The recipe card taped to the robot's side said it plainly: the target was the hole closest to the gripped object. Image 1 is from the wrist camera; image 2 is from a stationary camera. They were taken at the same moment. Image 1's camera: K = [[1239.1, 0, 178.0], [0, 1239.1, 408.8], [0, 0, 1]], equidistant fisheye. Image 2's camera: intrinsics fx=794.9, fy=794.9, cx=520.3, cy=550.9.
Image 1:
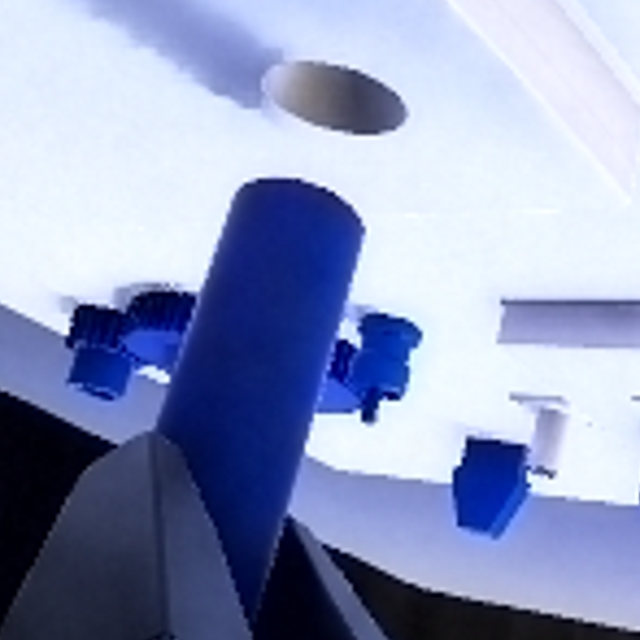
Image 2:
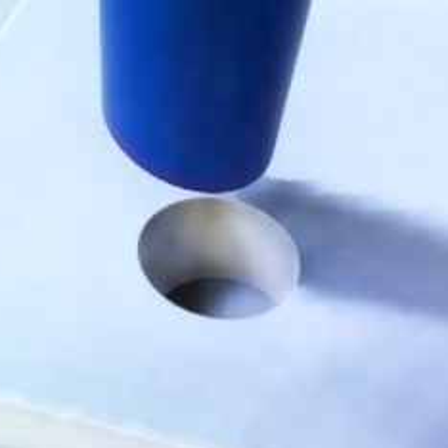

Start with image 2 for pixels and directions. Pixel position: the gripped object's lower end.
(191, 124)
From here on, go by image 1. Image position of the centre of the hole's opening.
(334, 100)
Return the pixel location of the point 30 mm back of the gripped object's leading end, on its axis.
(226, 450)
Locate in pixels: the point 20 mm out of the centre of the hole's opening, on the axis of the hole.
(292, 260)
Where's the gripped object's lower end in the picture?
(299, 214)
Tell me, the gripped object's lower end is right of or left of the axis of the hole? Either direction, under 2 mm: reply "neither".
neither
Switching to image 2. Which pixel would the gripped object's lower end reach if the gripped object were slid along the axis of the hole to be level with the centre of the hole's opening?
(197, 217)
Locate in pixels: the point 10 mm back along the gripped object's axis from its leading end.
(200, 45)
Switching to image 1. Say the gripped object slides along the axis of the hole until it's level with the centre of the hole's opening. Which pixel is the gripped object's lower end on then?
(324, 119)
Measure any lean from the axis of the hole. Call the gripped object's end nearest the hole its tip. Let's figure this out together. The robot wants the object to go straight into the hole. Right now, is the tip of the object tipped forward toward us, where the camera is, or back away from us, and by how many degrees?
Back away from us, 11 degrees.
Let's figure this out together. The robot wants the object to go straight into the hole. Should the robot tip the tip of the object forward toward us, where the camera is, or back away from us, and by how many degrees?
Forward toward us, 11 degrees.
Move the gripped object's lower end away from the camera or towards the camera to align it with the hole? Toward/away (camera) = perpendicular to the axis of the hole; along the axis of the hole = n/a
Towards
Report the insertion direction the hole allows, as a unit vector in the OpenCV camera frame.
[0.27, -0.95, 0.18]
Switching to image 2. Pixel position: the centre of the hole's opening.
(221, 255)
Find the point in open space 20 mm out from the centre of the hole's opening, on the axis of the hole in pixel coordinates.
(215, 101)
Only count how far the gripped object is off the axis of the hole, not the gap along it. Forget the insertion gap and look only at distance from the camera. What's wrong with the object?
Too far from the camera.
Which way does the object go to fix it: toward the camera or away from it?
Toward the camera, 5.1 mm.
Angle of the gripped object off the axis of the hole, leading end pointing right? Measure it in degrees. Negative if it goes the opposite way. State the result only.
-7
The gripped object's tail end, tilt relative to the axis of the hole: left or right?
Right
